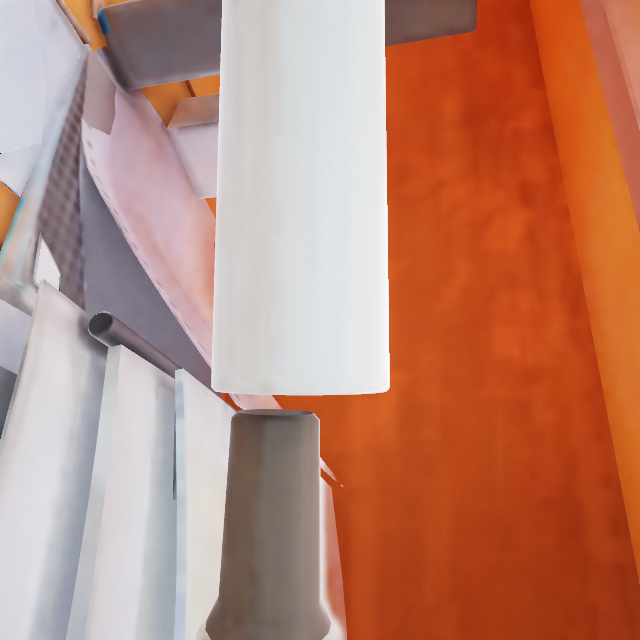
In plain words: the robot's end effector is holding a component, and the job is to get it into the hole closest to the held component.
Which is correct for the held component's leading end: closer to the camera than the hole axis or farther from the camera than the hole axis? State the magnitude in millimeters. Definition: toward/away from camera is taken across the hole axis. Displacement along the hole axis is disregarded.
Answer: 4.5 mm farther
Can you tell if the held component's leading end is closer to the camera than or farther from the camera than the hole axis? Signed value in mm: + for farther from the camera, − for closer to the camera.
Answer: 4.5
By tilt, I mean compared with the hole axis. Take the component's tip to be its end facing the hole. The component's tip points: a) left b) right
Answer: b
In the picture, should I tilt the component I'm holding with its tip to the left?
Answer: Yes
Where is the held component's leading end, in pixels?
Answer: [275, 412]
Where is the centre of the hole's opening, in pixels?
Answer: [301, 389]
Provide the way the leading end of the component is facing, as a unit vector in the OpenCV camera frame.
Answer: [0.03, -1.00, 0.09]
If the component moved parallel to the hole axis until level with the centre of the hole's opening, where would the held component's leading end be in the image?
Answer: [275, 387]
